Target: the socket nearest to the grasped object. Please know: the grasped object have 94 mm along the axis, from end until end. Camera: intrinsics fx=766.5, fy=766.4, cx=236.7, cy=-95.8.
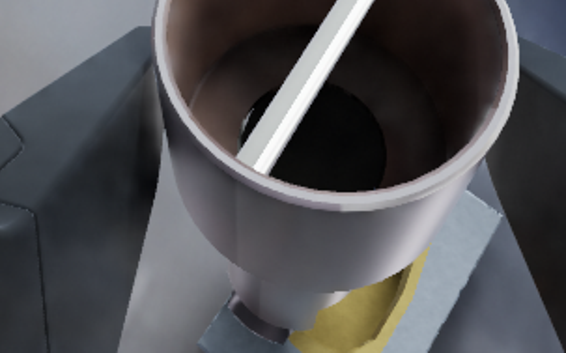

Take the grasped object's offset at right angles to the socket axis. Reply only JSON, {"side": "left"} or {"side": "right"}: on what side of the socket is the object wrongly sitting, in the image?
{"side": "left"}

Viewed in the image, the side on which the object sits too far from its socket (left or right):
Left

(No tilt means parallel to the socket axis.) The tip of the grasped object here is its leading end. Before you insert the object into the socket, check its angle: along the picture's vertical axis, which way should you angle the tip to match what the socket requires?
Up

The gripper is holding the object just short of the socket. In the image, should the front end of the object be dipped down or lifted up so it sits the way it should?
up

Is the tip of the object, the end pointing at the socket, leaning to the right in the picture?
No
